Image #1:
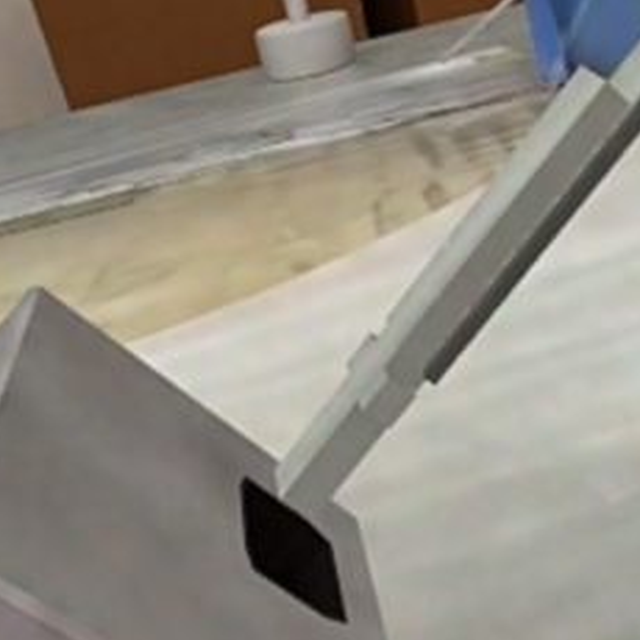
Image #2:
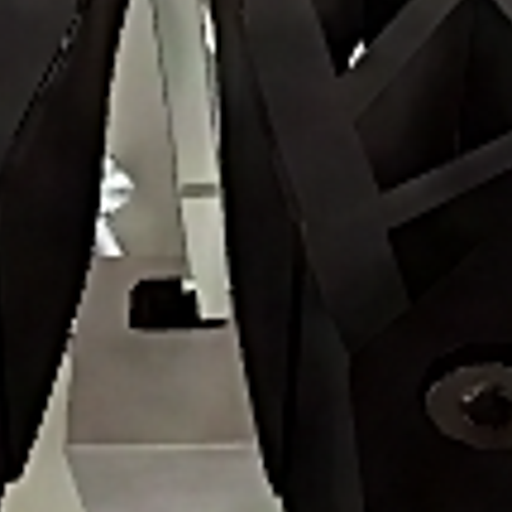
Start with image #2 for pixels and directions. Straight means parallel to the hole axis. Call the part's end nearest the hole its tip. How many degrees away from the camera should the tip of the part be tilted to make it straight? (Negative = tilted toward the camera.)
-6°
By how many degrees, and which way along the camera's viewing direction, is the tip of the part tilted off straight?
6° away from the camera
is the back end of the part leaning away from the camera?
no
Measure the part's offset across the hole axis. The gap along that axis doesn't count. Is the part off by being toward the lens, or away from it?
Toward the lens, 5.9 mm.
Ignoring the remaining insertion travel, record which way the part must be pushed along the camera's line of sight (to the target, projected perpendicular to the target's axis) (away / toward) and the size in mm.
Away, 5.9 mm
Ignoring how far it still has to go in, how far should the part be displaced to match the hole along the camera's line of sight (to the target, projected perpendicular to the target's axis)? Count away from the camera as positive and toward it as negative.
+5.9 mm
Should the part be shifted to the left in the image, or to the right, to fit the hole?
It should be shifted to the left.
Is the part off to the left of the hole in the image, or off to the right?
It's off to the right.
